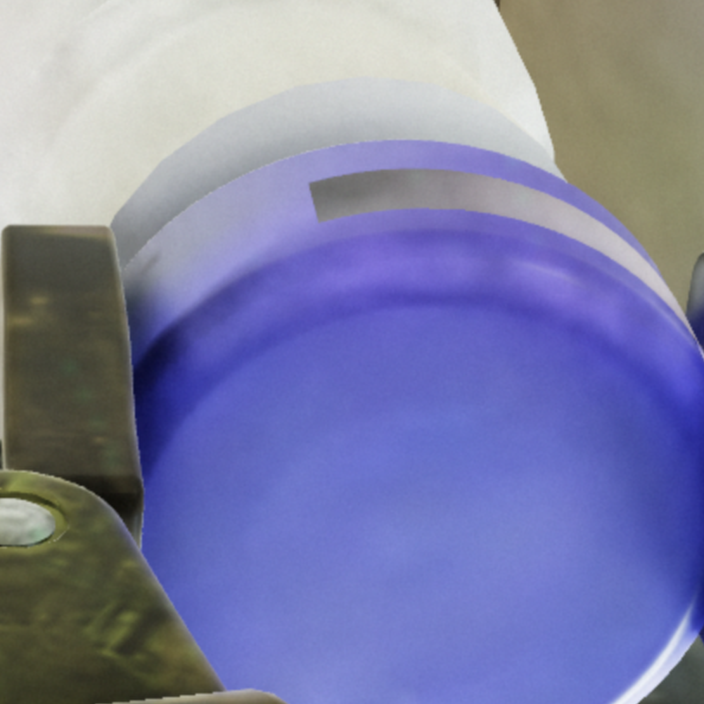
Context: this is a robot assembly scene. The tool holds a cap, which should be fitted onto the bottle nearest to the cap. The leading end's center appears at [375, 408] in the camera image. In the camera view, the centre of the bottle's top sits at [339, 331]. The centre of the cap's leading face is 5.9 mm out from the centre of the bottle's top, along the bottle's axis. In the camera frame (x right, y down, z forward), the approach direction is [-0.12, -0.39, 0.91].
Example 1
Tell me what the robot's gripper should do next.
Swing the cap's tail end 9° right and 4° up in the image, pivoting on its leading end. Shift the cap 0.9 mm left and 3.0 mm up in the image. Then slide it straight on.
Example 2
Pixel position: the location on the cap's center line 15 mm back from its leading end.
[408, 527]
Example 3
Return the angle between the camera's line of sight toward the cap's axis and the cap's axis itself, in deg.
30°
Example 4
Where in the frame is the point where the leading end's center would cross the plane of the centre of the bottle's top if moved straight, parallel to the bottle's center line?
[349, 371]
